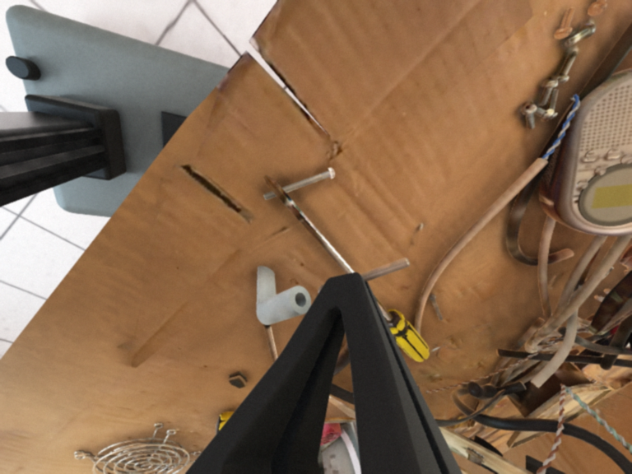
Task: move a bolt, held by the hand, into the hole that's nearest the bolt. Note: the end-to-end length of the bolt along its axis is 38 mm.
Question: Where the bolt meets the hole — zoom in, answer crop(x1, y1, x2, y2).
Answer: crop(270, 250, 400, 380)
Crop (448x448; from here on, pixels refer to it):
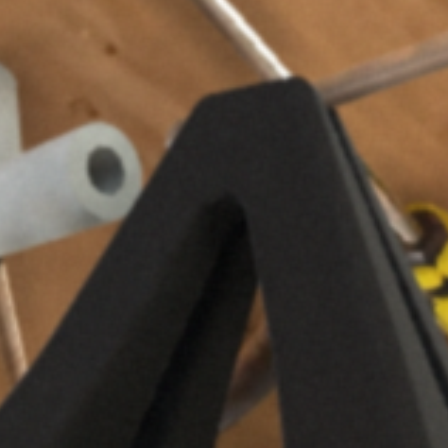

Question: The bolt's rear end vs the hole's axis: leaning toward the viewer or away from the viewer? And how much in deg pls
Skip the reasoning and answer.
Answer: away, 13.7 deg
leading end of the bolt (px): (172, 148)
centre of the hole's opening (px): (106, 170)
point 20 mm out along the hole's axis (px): (215, 128)
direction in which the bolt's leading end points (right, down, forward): [-0.81, 0.41, 0.42]
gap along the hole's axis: 13 mm
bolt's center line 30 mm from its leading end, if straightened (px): (382, 70)
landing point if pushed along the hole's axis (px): (106, 173)
